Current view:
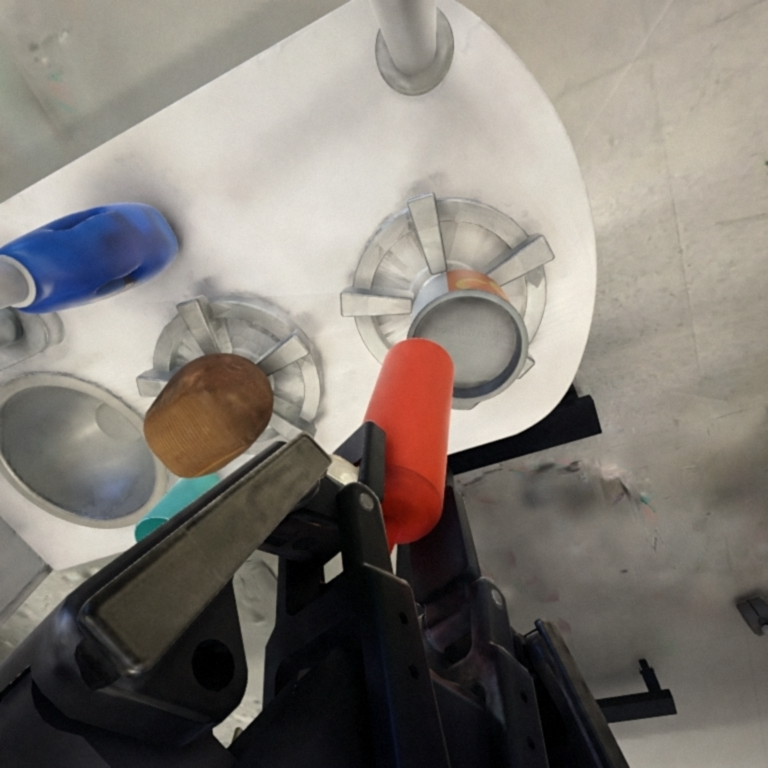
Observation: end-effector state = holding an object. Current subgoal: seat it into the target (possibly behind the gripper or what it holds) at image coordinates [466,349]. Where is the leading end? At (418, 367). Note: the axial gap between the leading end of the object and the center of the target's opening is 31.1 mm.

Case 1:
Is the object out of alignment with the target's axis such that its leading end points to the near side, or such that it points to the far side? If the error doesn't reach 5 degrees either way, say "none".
Near side
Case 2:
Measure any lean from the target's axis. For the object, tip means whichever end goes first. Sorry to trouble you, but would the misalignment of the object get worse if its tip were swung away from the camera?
No
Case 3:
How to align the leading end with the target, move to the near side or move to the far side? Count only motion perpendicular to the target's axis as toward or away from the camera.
Far side
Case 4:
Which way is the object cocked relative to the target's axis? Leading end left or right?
Right
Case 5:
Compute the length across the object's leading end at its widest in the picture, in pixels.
71
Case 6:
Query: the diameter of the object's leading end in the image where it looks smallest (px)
59
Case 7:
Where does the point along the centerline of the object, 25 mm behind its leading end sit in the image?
(412, 398)
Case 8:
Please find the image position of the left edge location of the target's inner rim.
(412, 355)
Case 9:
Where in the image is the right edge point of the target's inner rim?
(521, 343)
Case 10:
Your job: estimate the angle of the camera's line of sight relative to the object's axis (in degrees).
33
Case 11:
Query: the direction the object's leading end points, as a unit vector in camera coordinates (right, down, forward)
[0.18, -0.56, 0.81]
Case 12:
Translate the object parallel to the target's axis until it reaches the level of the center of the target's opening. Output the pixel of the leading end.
(419, 344)
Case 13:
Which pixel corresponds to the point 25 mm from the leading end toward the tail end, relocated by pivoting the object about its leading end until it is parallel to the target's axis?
(418, 391)
